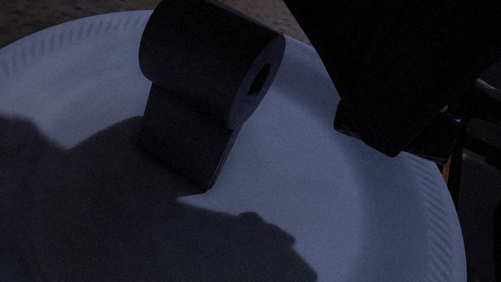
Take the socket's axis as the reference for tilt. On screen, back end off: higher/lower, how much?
Higher, 13°
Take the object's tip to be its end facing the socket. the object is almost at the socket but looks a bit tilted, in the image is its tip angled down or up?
its tip is angled down.
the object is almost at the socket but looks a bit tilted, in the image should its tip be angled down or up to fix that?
its tip should be angled up.
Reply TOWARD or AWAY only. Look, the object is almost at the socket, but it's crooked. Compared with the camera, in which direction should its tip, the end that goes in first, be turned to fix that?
TOWARD
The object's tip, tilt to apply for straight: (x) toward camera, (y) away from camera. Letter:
x
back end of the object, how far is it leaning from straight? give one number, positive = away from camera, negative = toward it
-13°
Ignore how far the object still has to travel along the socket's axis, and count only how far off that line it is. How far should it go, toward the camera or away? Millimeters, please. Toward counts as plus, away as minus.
+3 mm
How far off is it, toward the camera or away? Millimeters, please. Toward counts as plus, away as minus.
-3 mm
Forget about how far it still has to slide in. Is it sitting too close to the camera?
No
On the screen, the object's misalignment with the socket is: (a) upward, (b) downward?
(a) upward
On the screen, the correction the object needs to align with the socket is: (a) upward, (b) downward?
(b) downward
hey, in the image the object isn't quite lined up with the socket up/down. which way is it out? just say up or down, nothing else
up
